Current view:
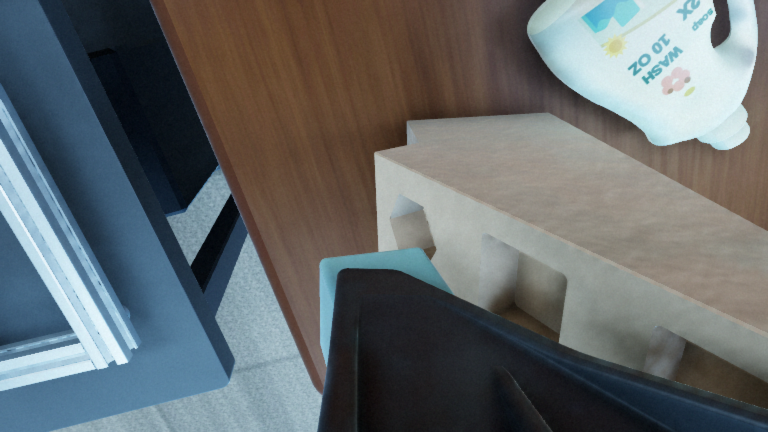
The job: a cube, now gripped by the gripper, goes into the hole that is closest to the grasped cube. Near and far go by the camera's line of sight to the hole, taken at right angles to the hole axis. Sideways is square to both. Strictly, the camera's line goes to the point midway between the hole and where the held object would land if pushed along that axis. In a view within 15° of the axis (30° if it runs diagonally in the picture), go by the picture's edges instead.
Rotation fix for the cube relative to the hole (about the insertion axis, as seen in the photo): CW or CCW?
CCW
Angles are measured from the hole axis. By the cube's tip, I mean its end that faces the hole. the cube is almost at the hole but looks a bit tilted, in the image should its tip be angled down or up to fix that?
its tip should be angled up.
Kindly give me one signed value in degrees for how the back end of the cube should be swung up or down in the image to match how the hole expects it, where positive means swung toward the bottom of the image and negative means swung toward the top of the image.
+12.2°
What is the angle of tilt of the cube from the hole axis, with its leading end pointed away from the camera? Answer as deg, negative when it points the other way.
-7.2
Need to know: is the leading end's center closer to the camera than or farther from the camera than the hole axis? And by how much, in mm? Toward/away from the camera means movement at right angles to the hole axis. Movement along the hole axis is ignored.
Closer, 3.3 mm
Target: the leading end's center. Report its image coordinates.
[436, 319]
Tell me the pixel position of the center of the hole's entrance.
[516, 301]
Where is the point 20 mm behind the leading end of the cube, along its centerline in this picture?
[345, 334]
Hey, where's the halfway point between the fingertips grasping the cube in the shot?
[368, 320]
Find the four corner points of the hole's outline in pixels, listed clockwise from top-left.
[482, 230], [568, 276], [553, 379], [477, 320]
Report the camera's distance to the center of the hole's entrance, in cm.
12.2 cm
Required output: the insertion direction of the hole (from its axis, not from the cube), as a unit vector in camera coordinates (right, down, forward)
[0.86, -0.24, 0.46]
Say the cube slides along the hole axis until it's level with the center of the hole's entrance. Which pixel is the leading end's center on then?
[518, 285]
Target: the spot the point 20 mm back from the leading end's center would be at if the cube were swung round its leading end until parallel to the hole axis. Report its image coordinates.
[353, 354]
